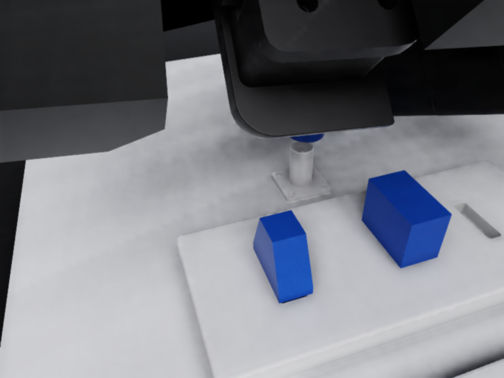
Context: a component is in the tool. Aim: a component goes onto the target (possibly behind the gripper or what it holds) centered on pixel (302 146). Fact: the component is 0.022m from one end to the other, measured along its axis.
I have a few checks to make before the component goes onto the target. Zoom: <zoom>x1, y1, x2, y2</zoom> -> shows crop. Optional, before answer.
<zoom>260, 70, 360, 170</zoom>
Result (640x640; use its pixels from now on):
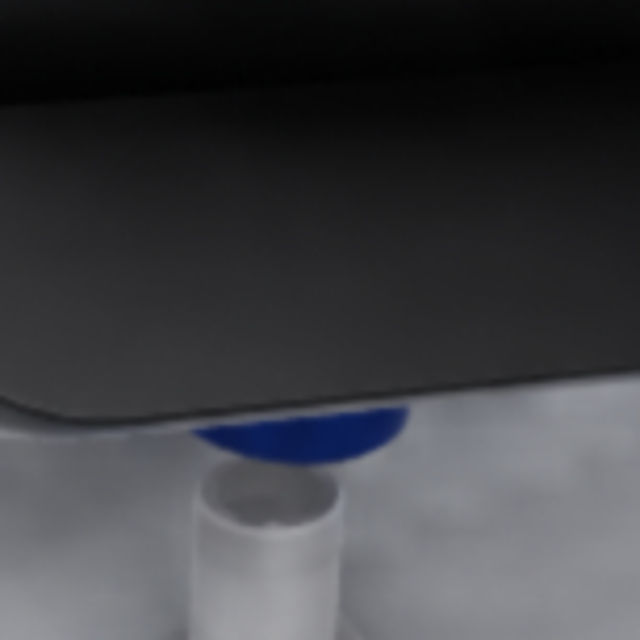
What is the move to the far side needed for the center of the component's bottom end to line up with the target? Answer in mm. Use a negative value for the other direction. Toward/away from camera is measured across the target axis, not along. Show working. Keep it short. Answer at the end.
Leading end at (282, 400), target at (269, 490)
Gap along the axis ≈ 2.8 mm
Pushed straight on, it lands at (280, 443)
Its miss has a component of 47.0 px to the far side
Scale that way ≈ 9.54 px/mm
Offset = 47.0 / 9.54 = 4.9 mm
Answer: -4.9
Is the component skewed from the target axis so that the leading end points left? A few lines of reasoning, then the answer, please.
Leading end at (282, 400)
10 mm back along its center line: (307, 240)
If it were straight, that would be at (291, 239)
The difference has a component of 16.5 px right
At about 18.64 px/mm, that's 16.5 / 18.64 = 0.9 mm
Its tail end leans asin(0.9 / 10) = 5° that way, so its leading end points left
Answer: Yes
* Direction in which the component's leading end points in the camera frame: [-0.06, 0.78, 0.62]
